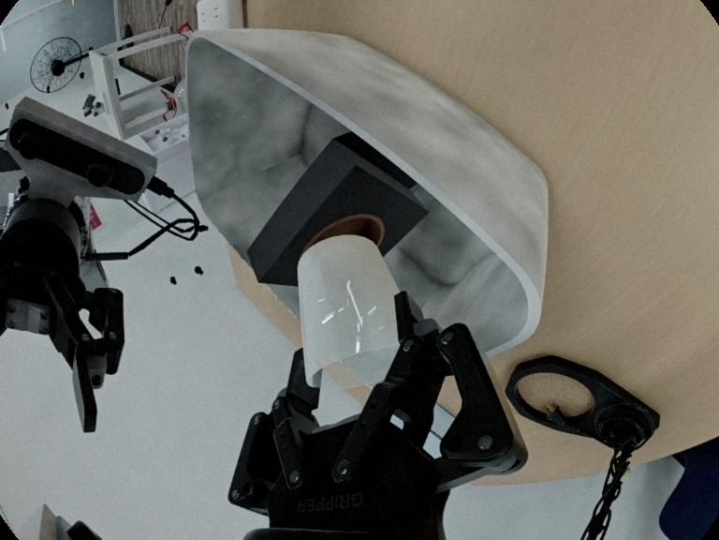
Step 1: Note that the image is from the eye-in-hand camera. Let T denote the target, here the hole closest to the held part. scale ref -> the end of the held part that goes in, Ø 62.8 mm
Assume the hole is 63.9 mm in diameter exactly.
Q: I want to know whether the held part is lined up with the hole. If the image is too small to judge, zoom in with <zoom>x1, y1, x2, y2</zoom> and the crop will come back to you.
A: <zoom>200, 170, 460, 430</zoom>
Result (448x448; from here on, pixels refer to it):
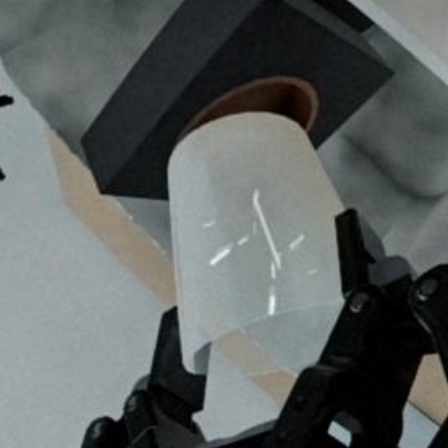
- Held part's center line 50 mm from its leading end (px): [268, 268]
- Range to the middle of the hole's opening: 22.2 cm
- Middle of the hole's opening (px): [247, 138]

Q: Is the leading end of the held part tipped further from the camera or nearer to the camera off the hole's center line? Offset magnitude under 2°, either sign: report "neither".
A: Further

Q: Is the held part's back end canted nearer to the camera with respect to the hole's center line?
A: Yes
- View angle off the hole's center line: 59°
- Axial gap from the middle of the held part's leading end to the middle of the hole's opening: 9.2 mm
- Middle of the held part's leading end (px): [239, 161]
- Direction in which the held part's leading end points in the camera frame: [-0.25, -0.79, 0.56]
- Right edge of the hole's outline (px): [311, 100]
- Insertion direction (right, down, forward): [-0.47, -0.76, 0.45]
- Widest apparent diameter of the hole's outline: 150 px
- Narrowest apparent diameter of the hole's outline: 79 px

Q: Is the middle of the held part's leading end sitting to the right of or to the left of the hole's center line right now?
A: Left

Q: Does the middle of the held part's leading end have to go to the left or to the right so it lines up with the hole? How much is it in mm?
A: Right, 8.0 mm

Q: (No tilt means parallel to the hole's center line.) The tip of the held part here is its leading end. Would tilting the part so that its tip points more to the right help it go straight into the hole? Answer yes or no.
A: no

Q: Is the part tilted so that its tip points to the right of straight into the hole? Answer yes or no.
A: yes
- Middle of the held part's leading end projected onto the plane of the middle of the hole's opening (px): [230, 145]
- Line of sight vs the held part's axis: 54°
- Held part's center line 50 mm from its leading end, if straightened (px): [298, 261]
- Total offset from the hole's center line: 8.2 mm
